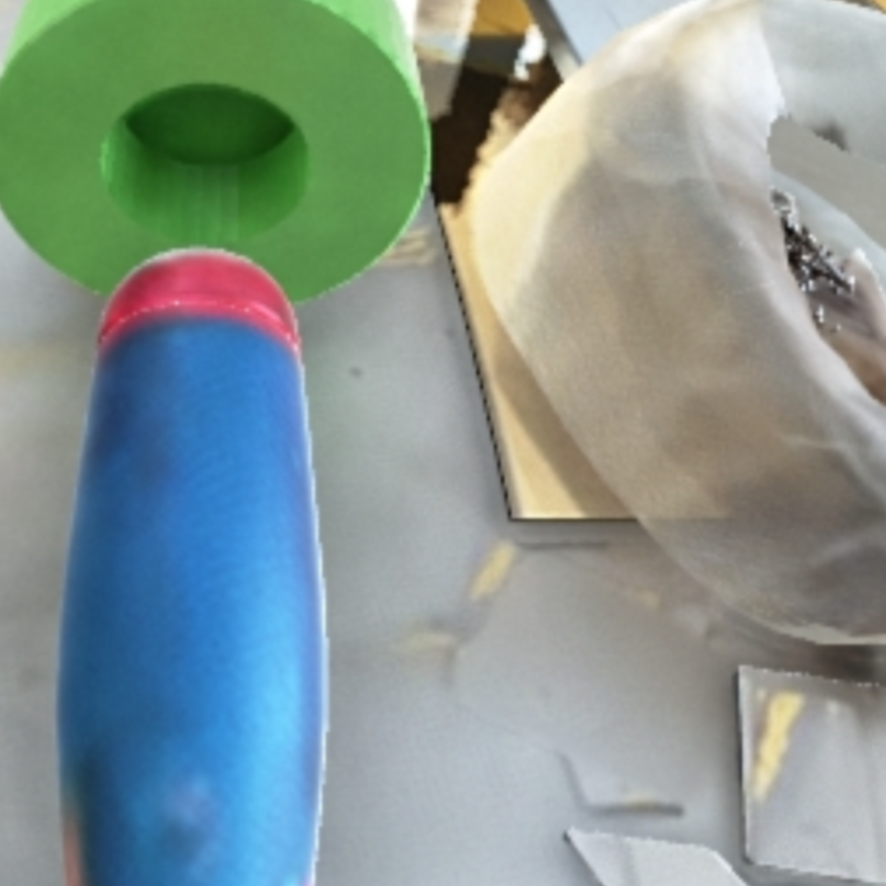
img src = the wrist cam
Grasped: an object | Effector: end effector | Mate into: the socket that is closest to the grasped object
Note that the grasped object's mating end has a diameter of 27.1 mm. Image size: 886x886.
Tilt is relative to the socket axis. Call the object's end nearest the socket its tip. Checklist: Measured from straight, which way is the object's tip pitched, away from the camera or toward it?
The tip is pitched 4° toward the camera.
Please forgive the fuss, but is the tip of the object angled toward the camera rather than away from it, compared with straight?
Yes
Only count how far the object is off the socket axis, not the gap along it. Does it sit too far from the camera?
No.
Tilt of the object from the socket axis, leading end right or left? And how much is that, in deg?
1 deg left
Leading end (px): (199, 296)
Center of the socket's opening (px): (205, 168)
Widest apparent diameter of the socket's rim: 210 px
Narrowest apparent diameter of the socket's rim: 160 px
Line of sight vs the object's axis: 49 deg
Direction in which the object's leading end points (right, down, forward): [0.00, -0.92, 0.40]
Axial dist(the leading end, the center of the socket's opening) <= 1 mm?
No
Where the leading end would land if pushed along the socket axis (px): (207, 159)
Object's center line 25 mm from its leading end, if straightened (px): (191, 445)
